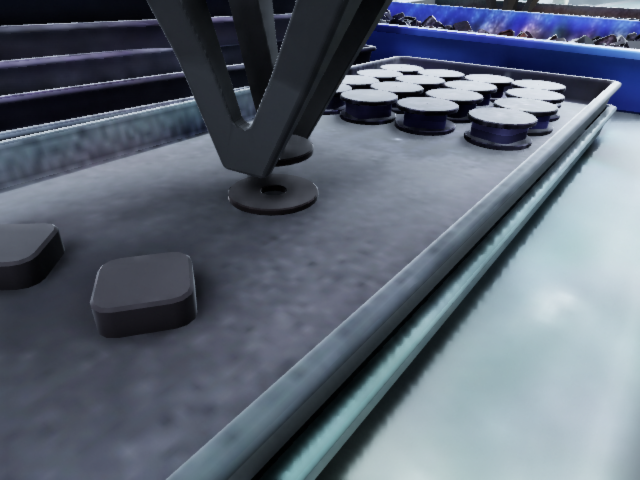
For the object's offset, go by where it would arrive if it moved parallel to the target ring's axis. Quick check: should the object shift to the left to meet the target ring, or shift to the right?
It should shift to the right.
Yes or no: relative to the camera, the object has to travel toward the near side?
Yes
